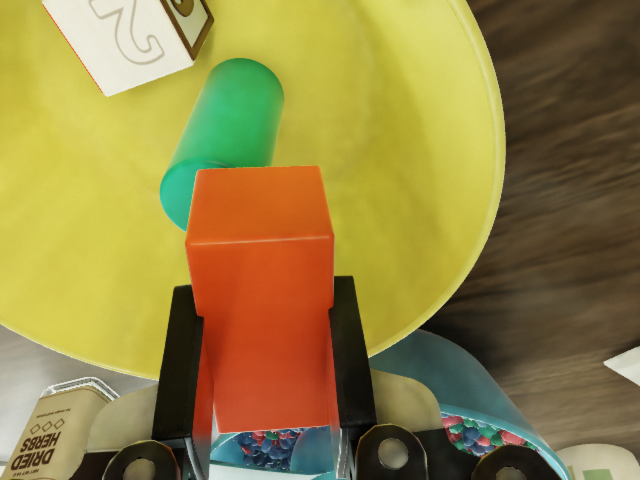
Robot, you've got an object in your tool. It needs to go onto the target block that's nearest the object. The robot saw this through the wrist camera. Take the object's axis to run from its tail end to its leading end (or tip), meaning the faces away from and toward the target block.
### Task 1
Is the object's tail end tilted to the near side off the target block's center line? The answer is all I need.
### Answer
Yes
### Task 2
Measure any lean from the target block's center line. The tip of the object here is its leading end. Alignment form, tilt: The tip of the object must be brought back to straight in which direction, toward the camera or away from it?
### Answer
The tip must be brought back 8° toward the camera.
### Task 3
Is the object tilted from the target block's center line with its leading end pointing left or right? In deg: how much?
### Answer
Left, 6 degrees
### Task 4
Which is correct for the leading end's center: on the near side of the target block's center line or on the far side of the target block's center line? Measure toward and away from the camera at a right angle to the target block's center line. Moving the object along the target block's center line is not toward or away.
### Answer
Far side
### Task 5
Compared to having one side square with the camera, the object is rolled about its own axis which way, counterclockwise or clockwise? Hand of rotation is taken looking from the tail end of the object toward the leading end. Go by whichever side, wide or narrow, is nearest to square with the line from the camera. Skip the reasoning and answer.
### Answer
Counterclockwise
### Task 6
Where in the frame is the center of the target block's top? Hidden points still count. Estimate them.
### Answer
(210,204)
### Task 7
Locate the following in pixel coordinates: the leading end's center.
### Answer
(265,266)
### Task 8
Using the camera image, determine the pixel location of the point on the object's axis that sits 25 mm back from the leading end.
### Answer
(266,333)
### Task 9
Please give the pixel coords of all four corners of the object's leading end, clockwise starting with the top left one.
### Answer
(195,167), (320,162), (320,342), (221,349)
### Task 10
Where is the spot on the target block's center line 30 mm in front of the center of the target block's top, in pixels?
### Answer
(184,284)
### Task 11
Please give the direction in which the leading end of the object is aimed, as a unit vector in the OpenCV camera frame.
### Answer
[-0.09, -0.58, 0.81]
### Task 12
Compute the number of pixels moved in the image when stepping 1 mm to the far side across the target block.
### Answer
2.8
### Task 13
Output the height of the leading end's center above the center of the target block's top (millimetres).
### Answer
13.0 mm
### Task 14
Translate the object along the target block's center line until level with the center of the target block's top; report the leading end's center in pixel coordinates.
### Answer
(271,233)
